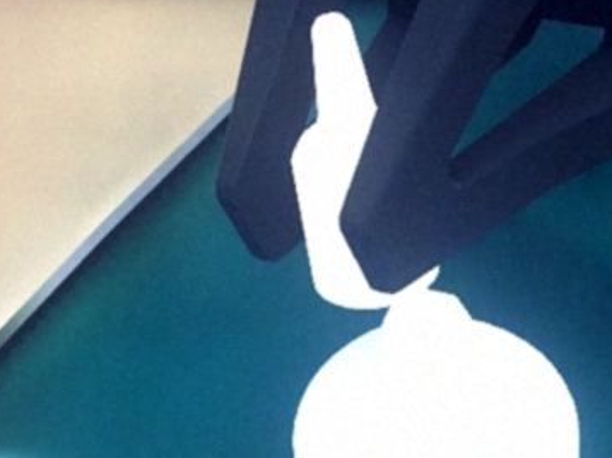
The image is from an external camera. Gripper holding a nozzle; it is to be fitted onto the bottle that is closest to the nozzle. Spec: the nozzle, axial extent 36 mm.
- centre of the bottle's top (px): [426, 322]
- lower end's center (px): [376, 271]
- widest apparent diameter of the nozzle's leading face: 128 px
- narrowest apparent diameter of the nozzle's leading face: 71 px
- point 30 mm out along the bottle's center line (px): [415, 174]
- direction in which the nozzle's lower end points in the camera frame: [0.12, 0.78, 0.62]
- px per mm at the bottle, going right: 6.9
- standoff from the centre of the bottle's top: 0.0183 m
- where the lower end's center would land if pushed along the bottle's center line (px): [386, 357]
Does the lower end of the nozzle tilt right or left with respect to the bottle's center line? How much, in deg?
right, 3 degrees
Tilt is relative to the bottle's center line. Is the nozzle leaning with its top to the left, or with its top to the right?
Top to the left
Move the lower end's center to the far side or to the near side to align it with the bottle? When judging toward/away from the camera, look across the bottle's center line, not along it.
far side
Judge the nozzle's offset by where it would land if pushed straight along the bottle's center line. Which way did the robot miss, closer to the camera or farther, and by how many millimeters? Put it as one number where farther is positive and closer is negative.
-5.8 mm
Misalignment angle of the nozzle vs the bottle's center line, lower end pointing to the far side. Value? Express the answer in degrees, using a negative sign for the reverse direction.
-14
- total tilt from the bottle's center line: 14 degrees
